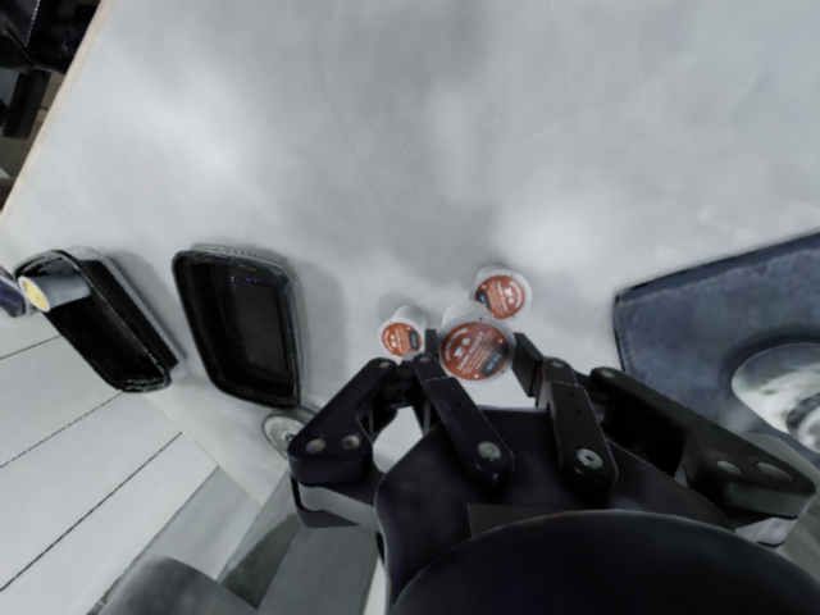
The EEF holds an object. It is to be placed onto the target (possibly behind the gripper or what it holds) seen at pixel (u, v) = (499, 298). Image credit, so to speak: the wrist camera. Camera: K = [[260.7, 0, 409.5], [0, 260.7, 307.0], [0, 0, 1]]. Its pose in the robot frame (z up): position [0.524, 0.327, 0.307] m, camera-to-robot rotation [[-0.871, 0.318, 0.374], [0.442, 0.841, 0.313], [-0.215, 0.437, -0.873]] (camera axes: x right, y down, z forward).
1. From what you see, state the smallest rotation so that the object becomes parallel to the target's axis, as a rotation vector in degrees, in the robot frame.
[-2, 8, 0]

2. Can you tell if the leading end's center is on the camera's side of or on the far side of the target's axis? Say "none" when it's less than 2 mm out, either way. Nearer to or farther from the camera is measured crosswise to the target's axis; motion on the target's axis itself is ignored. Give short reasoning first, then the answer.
Leading end at (466, 322), target at (499, 298)
Gap along the axis ≈ 32.6 mm
Pushed straight on, it lands at (467, 304)
Its miss has a component of 3.2 px away from the camera
Scale that way ≈ 1.06 px/mm
Offset = 3.2 / 1.06 = 3.0 mm
Final answer: far side

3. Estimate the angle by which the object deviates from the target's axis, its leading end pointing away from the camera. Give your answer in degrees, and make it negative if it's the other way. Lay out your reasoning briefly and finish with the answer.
Leading end at (466, 322)
30 mm back along its center line: (471, 340)
If it were straight, that would be at (465, 344)
The difference has a component of 2.9 px towards the camera
At about 1.28 px/mm, that's 2.9 / 1.28 = 2.3 mm
Its rear end leans asin(2.3 / 30) = 4° that way, so its leading end points away from the camera
Final answer: 4

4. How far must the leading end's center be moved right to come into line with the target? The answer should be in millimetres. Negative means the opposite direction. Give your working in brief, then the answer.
Leading end at (466, 322), target at (499, 298)
Gap along the axis ≈ 32.6 mm
Pushed straight on, it lands at (467, 304)
Its miss has a component of 31.8 px left
Scale that way ≈ 1.21 px/mm
Offset = 31.8 / 1.21 = 26.3 mm
Final answer: 26.3

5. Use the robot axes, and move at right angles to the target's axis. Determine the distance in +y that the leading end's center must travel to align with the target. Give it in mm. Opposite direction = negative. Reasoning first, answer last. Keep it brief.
Move right ≈ 26.3 mm, along [-0.96, 0.28, 0.00]
Move away from the camera ≈ -3.1 mm, along [0.28, 0.96, 0.00]
y: 26.3 × 0.28 + -3.1 × 0.96 = 4.4 mm
Final answer: 4.4

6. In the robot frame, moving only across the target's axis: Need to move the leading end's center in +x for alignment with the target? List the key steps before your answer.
Move right ≈ 26.3 mm, along [-0.96, 0.28, 0.00]
Move away from the camera ≈ -3.1 mm, along [0.28, 0.96, 0.00]
x: 26.3 × -0.96 + -3.1 × 0.28 = -26.1 mm
Final answer: no
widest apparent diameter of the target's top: 55 px
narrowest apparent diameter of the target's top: 47 px
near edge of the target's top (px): (498, 274)
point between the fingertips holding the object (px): (471, 343)
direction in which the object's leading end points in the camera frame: [0.10, -0.36, 0.93]
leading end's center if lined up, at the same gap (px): (503, 316)
